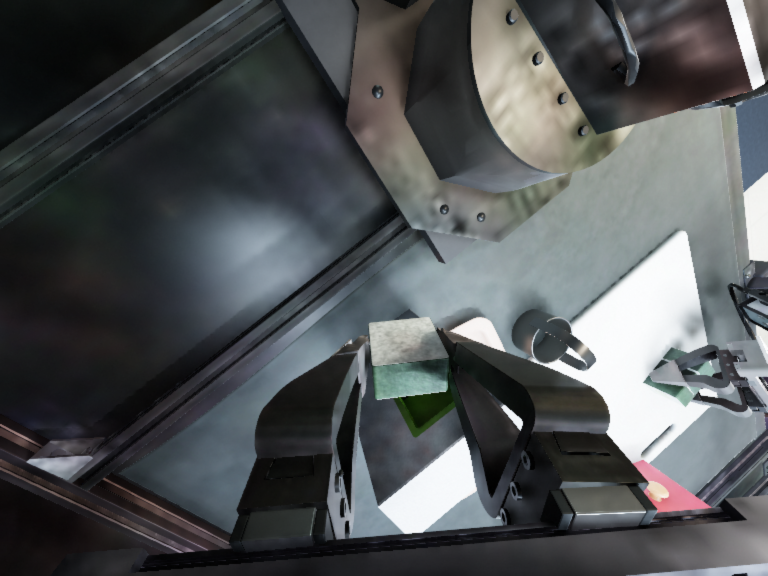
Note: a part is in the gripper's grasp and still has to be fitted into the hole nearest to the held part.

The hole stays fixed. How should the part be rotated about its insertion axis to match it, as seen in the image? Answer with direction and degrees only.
counterclockwise 14.0 degrees

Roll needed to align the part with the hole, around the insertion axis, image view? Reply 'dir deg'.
ccw 14.0

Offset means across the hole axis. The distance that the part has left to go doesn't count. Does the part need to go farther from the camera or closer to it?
Farther from the camera, by 10.4 mm.

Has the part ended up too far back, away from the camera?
No

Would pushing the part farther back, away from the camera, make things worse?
No

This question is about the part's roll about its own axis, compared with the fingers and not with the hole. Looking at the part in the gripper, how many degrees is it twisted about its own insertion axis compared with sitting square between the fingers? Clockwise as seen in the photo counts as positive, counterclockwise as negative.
-3.1°

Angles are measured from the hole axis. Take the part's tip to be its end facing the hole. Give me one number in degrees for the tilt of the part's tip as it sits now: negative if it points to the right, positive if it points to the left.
+25.3°

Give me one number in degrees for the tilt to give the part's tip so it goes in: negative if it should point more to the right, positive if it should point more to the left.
-25.3°

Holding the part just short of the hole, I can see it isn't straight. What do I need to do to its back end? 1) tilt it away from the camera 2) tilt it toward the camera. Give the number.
1

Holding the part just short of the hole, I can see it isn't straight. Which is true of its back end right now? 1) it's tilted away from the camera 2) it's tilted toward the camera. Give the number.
2

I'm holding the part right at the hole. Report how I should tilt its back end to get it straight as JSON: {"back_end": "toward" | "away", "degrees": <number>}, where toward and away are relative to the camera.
{"back_end": "away", "degrees": 9.3}
